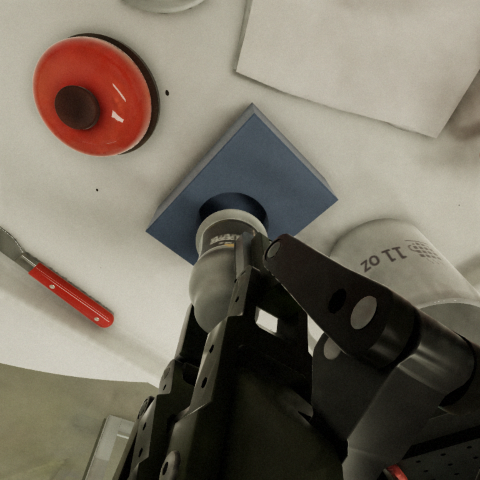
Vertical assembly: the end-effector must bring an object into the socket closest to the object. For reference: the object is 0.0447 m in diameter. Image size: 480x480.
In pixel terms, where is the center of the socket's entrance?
(232, 226)
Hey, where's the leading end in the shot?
(231, 242)
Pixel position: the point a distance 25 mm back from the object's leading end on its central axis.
(230, 262)
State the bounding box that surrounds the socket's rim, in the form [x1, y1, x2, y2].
[195, 192, 268, 256]
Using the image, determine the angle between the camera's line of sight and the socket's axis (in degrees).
29
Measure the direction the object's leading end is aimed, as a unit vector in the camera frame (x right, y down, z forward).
[0.01, -0.45, 0.89]
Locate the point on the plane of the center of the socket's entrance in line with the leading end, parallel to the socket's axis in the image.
(232, 226)
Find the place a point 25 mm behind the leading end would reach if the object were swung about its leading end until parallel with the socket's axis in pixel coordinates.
(230, 266)
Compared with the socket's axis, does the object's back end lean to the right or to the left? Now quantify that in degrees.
1° left
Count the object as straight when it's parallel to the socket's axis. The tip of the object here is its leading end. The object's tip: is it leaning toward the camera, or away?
away
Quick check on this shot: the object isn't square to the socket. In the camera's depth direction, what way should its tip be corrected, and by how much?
Toward the camera, 5°
